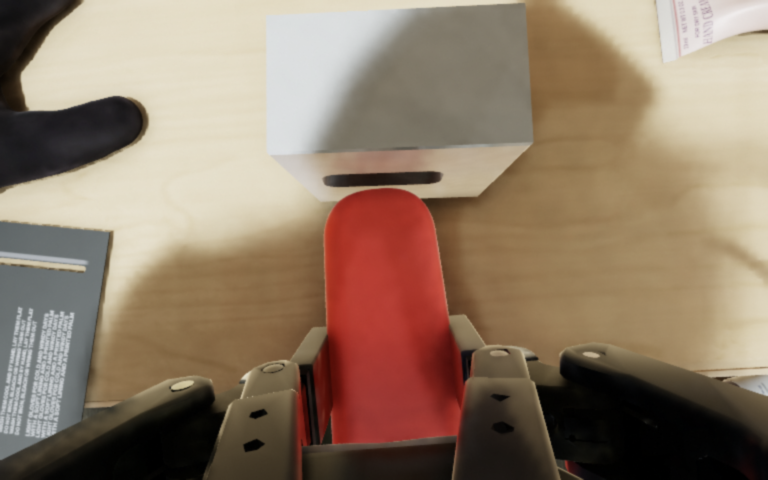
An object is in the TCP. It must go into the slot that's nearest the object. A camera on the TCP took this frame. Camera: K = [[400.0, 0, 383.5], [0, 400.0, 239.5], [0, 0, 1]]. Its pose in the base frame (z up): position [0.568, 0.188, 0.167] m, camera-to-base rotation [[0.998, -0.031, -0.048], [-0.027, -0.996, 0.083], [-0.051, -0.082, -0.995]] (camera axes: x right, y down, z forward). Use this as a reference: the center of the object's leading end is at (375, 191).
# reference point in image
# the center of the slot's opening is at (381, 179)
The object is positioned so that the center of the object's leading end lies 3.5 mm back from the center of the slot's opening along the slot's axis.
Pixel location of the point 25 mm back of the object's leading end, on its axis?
(382, 265)

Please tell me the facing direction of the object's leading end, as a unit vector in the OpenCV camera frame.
[-0.10, -0.99, 0.08]

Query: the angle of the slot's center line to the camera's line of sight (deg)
76.7

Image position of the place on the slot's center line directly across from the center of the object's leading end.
(382, 190)

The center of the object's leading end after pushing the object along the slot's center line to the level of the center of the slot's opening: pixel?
(375, 181)

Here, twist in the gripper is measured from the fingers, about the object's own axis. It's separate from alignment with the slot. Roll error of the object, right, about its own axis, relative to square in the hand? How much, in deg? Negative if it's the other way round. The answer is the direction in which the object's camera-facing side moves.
-0.9

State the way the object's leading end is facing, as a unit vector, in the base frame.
[-0.07, 1.00, 0.00]

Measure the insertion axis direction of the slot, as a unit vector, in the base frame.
[0.00, 1.00, 0.00]

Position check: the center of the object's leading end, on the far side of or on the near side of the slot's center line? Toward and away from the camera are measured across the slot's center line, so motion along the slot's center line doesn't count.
Far side

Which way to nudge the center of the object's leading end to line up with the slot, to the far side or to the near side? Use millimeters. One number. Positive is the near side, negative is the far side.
2.4

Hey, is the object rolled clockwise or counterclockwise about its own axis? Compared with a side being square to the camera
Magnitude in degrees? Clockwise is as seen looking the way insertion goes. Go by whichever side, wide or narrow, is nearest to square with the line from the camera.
2.7 degrees counterclockwise

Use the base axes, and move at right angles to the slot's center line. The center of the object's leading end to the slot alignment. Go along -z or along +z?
+z

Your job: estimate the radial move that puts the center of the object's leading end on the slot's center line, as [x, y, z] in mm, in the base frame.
[2.4, 0.0, 2.3]

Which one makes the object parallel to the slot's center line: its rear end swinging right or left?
Left

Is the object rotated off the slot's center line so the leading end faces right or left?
Left

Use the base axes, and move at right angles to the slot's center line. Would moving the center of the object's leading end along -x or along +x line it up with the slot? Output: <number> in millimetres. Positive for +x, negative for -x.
2.4
